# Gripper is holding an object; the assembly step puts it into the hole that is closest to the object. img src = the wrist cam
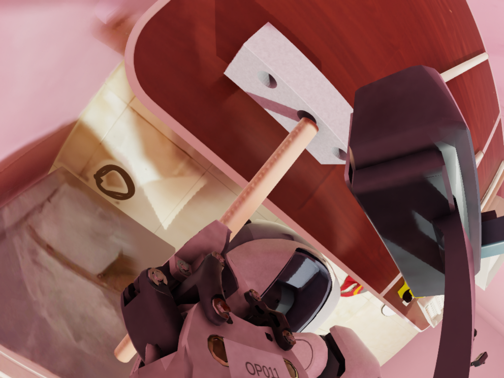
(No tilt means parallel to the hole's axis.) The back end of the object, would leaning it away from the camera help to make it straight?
No
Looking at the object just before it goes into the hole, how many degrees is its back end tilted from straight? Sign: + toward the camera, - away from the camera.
-3.1°
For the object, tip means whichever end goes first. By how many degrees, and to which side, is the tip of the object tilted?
3.0° to the right
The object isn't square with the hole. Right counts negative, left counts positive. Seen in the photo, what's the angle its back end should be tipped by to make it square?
-3.0°
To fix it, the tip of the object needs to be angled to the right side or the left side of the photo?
It needs to be angled to the left side.
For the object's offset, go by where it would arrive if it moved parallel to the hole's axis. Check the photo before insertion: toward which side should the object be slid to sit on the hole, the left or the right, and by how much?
The left, 4.9 mm
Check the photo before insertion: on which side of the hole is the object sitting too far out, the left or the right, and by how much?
The right, 4.9 mm
